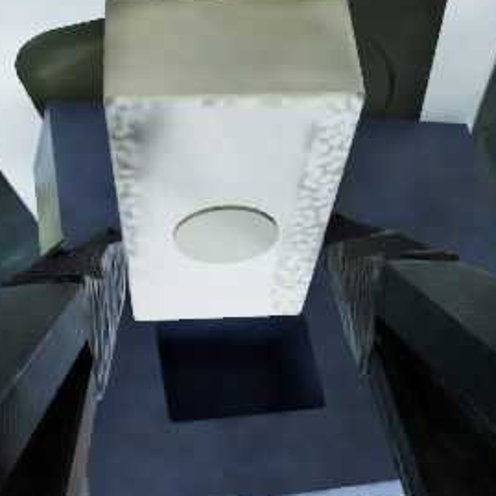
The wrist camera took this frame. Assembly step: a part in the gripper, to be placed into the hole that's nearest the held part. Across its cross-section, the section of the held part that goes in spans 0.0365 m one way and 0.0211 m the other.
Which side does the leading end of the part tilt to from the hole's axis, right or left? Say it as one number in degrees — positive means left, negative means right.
-16.3

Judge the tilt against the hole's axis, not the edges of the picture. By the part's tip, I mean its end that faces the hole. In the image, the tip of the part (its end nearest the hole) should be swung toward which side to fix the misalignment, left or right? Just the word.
left

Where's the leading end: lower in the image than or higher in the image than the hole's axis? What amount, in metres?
Higher, 0.0104 m

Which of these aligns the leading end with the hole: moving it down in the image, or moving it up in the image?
Down

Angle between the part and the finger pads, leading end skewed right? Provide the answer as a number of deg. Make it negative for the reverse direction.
-1.2

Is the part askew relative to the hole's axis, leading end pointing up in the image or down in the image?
Down

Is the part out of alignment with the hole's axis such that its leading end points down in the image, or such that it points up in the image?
Down

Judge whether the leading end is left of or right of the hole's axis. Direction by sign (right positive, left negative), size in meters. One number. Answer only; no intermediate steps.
-0.0149

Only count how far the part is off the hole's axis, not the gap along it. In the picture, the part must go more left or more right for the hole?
More right

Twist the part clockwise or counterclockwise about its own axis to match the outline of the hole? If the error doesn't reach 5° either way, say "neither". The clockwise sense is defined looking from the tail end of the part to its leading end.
Counterclockwise

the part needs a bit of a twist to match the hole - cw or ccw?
ccw

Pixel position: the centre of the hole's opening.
[241, 364]

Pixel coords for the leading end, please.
[215, 276]

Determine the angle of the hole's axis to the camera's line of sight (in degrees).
28.3°

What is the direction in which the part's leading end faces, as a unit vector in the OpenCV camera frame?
[-0.04, 0.48, 0.88]

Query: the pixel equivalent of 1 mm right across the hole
3.8

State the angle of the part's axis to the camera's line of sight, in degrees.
28.3°

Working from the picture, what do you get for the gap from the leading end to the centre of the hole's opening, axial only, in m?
0.0246 m

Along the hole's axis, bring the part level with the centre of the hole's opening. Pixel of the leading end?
[184, 318]

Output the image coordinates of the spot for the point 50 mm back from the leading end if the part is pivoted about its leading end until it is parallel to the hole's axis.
[307, 151]
